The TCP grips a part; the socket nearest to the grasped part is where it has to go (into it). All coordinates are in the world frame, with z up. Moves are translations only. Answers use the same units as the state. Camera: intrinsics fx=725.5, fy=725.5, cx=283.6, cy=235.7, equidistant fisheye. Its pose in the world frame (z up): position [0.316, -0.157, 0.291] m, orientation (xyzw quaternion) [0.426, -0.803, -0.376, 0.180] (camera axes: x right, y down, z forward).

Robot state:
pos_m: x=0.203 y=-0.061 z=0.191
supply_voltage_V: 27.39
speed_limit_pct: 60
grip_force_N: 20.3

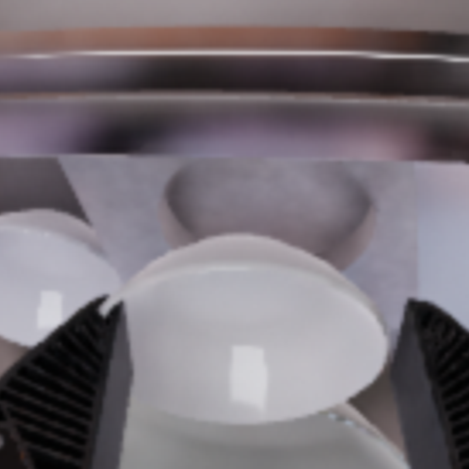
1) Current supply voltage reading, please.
27.39 V

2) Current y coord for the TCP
-0.061 m
